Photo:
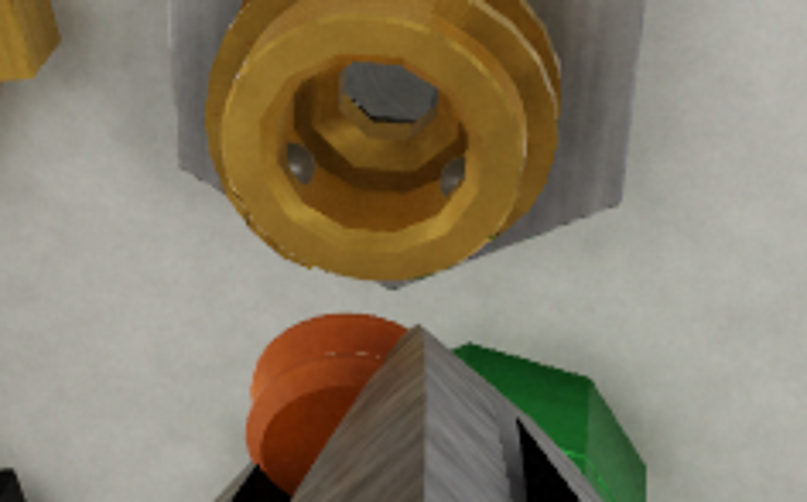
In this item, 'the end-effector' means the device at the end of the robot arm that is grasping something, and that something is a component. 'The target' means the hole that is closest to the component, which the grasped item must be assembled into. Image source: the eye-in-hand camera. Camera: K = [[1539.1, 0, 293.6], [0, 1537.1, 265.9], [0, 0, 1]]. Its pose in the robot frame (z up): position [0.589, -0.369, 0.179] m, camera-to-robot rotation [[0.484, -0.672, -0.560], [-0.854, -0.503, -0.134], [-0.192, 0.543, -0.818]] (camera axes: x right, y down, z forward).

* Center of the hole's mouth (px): x=368, y=156
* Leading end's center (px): x=349, y=378
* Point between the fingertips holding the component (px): x=367, y=437
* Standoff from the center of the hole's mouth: 12 mm
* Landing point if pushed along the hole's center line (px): x=379, y=269
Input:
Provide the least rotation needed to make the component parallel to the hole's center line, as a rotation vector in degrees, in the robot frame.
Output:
[-7, -3, 0]
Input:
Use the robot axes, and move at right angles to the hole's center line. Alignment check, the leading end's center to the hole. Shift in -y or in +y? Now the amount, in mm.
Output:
+y, 5 mm
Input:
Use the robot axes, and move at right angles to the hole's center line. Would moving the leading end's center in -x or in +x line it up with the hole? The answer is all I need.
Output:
+x
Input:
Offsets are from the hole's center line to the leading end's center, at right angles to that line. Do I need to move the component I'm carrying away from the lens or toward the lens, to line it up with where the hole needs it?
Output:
I need to move it toward the lens.
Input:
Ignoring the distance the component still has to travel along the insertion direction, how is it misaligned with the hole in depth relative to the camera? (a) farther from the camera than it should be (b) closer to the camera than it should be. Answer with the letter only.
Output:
a
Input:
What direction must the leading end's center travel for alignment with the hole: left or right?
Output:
Left
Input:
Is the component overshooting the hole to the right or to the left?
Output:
right
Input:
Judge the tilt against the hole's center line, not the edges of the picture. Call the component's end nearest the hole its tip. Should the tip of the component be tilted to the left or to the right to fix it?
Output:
The tip should be tilted to the right.
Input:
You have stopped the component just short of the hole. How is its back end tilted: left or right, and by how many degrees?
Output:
Right, 8°
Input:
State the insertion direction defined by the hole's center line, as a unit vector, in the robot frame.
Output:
[0.00, 0.00, -1.00]
